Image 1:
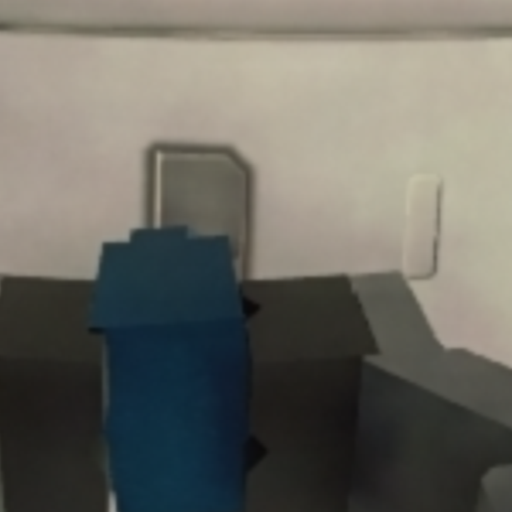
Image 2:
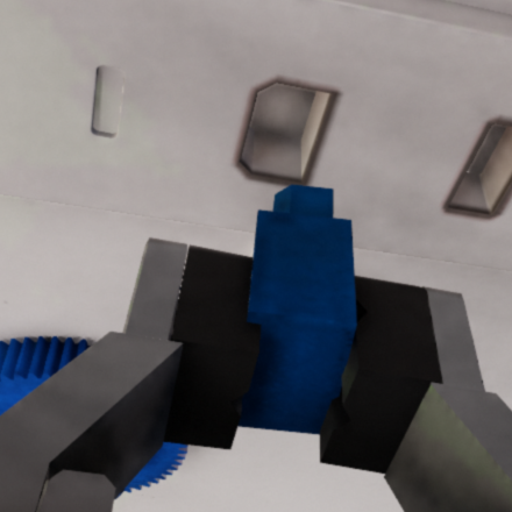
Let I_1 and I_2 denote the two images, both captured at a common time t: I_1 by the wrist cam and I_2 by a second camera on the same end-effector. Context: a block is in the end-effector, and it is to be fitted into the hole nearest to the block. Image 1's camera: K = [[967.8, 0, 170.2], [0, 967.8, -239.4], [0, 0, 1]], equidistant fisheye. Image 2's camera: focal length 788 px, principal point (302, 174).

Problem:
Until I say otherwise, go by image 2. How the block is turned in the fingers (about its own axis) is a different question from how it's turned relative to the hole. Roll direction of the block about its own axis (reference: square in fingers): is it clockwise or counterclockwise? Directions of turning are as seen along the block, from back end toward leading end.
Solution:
Counterclockwise

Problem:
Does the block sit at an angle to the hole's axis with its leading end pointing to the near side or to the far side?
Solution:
Far side

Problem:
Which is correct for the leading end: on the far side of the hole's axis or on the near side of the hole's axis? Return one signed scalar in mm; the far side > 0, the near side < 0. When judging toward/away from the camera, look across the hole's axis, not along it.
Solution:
-0.6

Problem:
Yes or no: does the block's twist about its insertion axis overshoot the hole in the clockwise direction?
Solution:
No

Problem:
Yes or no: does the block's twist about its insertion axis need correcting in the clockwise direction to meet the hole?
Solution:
Yes

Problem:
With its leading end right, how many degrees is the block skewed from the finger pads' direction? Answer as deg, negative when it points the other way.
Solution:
0

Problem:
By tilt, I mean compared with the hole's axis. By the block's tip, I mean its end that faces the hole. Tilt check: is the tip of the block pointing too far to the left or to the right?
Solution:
right
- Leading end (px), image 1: (175, 296)
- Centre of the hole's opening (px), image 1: (199, 228)
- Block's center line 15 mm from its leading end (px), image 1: (177, 366)
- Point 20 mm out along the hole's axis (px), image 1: (194, 282)
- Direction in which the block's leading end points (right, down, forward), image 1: [-0.01, 0.09, 1.00]
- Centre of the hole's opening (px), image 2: (282, 135)
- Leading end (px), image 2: (297, 230)
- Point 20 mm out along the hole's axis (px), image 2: (283, 224)
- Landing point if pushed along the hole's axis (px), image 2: (294, 132)
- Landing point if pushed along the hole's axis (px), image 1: (185, 235)

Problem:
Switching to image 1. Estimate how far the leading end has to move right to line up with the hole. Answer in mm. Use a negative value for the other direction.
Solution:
1.7
